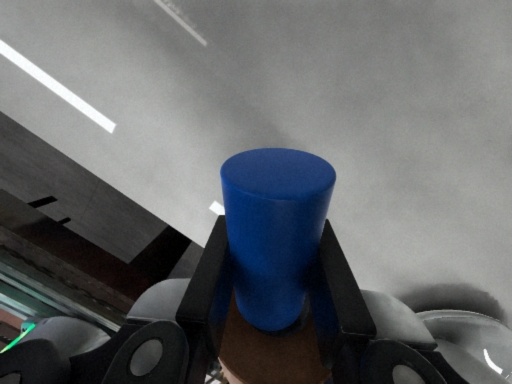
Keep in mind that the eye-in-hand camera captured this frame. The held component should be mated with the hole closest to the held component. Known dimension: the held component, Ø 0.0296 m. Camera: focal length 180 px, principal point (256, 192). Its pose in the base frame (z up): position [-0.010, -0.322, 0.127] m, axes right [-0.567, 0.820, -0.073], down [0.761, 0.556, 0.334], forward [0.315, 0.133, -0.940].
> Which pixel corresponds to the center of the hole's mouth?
(275, 292)
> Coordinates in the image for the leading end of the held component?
(269, 291)
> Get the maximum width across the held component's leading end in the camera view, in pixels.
71 px
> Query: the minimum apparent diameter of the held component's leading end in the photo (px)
66 px
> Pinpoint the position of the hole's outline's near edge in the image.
(271, 332)
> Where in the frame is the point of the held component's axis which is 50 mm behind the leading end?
(274, 198)
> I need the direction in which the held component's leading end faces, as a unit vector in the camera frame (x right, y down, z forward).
[0.01, 0.84, 0.53]
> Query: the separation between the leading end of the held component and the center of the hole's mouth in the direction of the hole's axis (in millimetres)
3.3 mm
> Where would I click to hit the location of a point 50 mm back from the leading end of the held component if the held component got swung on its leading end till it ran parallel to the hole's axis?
(277, 204)
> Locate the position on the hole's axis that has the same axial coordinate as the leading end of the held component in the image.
(276, 289)
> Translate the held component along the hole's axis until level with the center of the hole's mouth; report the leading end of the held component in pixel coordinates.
(268, 295)
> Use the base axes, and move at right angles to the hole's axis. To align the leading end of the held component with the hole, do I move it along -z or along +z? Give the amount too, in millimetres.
-z, 1.4 mm
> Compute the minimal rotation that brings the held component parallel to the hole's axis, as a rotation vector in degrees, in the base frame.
[-2, 3, -1]
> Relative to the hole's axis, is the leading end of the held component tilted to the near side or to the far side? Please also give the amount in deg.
Near side, 3 deg
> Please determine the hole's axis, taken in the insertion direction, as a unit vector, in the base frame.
[0.81, 0.52, -0.28]
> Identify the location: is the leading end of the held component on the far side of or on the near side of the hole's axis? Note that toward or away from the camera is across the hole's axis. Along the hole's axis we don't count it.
Near side
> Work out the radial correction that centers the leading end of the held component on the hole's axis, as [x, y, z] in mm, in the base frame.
[-2.0, 2.4, -1.4]
